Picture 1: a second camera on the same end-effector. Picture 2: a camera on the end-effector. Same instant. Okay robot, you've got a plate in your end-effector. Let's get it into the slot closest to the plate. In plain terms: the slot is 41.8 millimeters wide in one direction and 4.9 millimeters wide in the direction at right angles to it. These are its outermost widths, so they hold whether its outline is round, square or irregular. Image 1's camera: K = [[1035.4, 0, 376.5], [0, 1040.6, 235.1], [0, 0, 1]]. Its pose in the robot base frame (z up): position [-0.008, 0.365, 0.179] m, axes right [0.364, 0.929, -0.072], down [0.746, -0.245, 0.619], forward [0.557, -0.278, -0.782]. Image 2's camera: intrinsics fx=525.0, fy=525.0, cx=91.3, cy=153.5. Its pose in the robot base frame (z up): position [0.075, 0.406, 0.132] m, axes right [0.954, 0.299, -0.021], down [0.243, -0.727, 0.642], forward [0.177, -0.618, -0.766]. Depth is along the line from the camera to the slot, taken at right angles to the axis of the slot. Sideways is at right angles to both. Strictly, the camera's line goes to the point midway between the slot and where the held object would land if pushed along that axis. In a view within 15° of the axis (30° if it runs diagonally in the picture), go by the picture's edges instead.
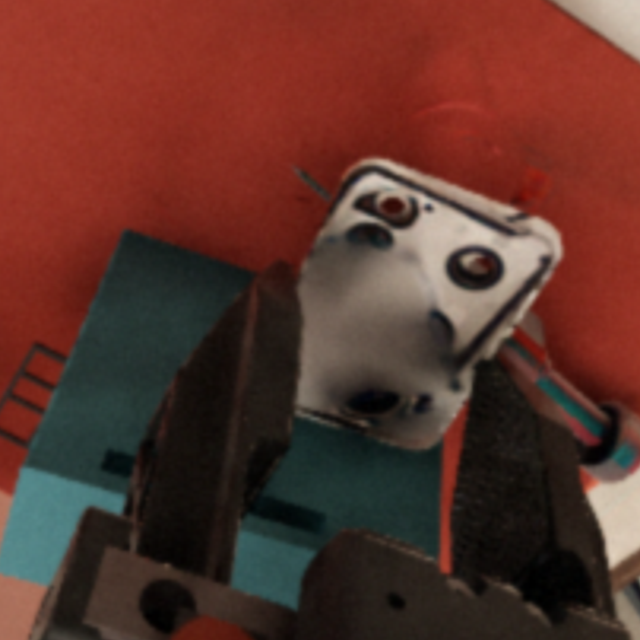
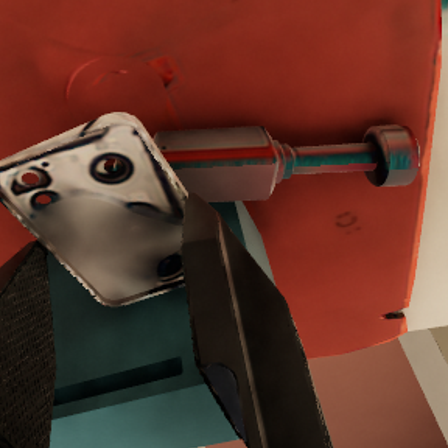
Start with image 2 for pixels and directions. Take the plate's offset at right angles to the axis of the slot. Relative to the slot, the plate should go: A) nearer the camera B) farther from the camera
A
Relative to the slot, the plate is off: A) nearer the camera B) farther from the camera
B
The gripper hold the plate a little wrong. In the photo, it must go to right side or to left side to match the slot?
Left side
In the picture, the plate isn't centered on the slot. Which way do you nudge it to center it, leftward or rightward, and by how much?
Leftward, 29.4 mm
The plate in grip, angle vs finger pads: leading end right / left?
right
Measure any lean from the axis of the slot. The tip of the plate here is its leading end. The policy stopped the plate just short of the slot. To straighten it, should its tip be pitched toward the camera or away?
Its tip should be pitched toward the camera.
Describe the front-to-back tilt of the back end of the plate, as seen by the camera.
Leaning toward the camera
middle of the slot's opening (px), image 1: (216, 492)
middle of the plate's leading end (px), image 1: (337, 423)
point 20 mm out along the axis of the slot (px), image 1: (248, 424)
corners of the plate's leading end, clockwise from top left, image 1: (252, 391), (420, 443), (419, 454), (250, 402)
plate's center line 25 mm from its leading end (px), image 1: (383, 343)
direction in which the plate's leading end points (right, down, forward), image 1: [-0.37, 0.70, 0.62]
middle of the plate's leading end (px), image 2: (168, 287)
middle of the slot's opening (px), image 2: (110, 383)
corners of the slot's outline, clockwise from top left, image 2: (46, 391), (181, 356), (183, 374), (44, 408)
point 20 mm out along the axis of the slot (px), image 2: (71, 348)
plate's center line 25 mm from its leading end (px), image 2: (128, 238)
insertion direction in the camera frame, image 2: [0.50, 0.67, 0.55]
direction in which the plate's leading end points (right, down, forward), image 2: [0.49, 0.66, 0.57]
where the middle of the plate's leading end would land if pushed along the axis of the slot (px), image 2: (171, 290)
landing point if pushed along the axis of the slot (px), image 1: (334, 428)
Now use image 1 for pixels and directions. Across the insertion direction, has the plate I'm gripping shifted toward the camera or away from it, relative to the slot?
It has shifted away from the camera.
